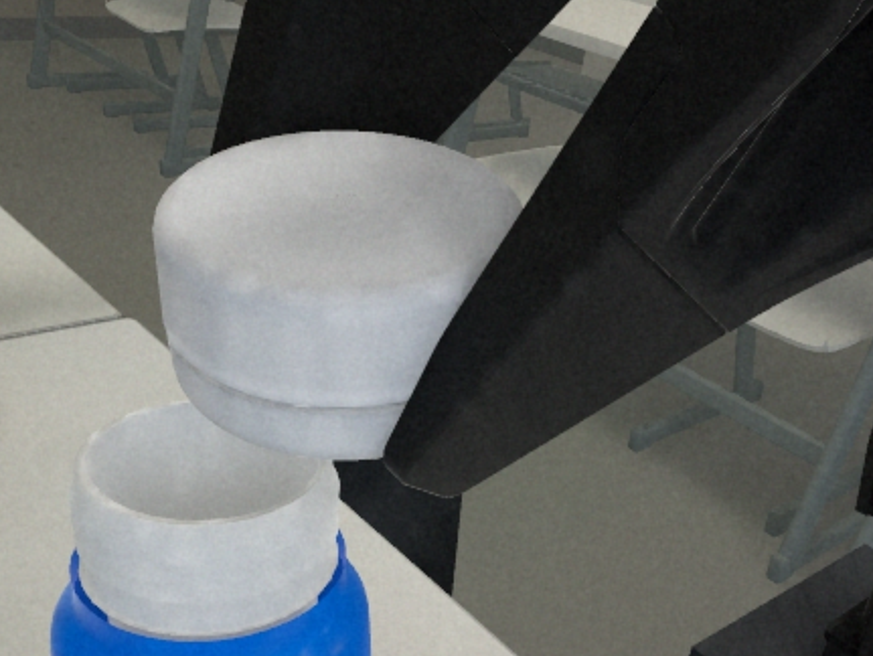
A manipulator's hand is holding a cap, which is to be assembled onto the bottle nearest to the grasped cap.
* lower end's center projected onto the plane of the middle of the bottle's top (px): [350, 491]
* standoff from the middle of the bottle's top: 19.9 mm
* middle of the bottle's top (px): [207, 457]
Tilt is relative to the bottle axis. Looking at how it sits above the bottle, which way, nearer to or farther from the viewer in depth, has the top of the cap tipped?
Toward the viewer
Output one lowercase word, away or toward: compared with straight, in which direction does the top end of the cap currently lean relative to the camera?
toward
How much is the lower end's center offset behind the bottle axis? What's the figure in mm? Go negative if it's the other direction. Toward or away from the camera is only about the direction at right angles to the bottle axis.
-8.8
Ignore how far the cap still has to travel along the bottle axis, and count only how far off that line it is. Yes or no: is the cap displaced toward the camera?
Yes
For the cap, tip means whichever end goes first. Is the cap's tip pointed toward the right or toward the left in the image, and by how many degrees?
Toward the right, 5°
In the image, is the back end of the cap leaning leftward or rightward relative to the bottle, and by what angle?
Leftward, 5°
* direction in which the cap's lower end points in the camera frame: [-0.08, 0.75, 0.66]
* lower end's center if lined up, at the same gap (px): [199, 320]
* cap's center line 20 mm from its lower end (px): [345, 202]
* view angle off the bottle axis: 58°
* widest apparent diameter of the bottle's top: 258 px
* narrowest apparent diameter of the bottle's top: 129 px
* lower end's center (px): [354, 354]
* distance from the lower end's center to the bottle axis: 20.2 mm
